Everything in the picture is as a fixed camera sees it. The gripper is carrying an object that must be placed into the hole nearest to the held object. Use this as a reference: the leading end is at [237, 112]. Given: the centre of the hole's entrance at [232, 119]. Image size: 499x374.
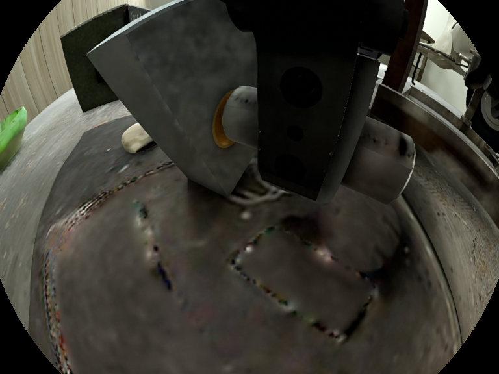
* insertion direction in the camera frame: [-0.87, -0.38, 0.32]
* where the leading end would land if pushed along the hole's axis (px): [227, 110]

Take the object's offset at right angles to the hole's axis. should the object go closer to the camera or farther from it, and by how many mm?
farther from the camera, 5.0 mm

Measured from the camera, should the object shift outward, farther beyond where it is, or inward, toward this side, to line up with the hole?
Outward

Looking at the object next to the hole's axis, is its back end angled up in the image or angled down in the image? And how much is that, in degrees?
up, 1°
